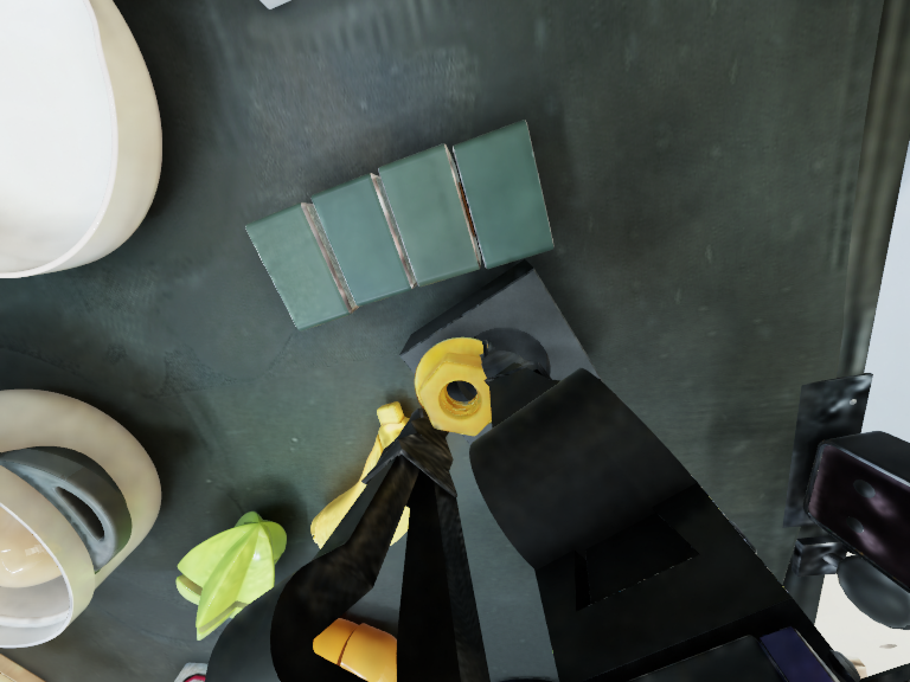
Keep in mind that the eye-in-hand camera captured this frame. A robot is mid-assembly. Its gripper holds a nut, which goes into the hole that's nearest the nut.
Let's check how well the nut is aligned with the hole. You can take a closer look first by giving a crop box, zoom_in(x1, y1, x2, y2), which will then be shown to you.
zoom_in(360, 240, 650, 530)
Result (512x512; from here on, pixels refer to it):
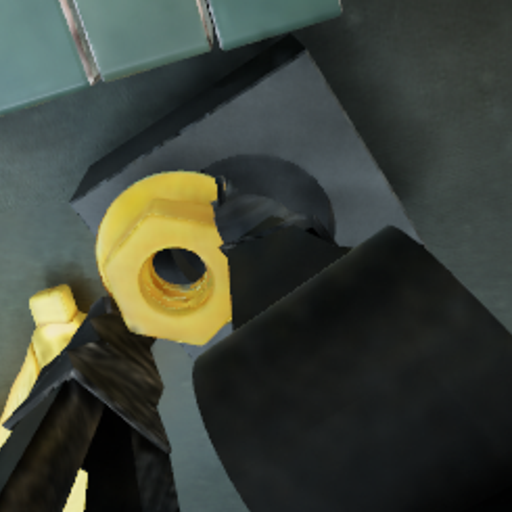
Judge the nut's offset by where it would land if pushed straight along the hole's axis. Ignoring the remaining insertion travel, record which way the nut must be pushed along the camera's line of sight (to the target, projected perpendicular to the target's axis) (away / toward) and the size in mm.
Away, 1.7 mm
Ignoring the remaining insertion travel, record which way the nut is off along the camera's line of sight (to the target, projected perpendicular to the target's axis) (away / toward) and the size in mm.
Toward, 1.7 mm
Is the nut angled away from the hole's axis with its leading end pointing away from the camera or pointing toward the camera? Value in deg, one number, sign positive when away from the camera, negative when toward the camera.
4
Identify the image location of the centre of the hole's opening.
x=251, y=233
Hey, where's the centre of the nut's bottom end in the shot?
x=181, y=254
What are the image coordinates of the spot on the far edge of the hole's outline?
x=252, y=305
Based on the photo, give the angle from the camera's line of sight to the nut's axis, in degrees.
24
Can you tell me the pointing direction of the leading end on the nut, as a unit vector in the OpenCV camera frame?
[0.10, -0.28, 0.95]
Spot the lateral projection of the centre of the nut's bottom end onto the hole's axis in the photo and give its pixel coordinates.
x=255, y=260
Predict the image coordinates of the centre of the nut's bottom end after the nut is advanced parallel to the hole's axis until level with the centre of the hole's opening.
x=184, y=227
